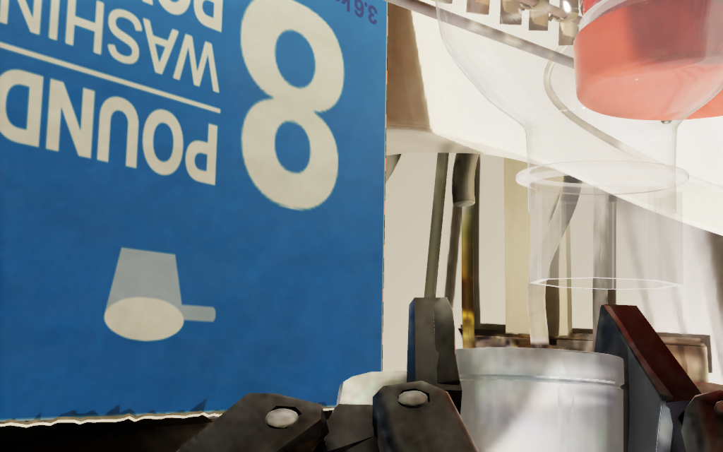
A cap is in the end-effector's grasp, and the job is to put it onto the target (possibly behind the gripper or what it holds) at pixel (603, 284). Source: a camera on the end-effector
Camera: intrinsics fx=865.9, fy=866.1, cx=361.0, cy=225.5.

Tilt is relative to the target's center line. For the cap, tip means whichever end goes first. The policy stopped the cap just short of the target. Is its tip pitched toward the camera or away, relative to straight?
Its tip is pitched away from the camera.
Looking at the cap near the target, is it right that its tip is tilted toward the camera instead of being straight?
No
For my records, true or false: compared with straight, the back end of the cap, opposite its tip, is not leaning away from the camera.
True
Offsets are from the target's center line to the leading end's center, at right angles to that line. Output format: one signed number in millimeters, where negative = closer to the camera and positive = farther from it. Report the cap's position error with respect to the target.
-3.5
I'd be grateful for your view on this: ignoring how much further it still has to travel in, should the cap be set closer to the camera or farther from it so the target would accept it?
farther
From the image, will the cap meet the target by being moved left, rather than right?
No
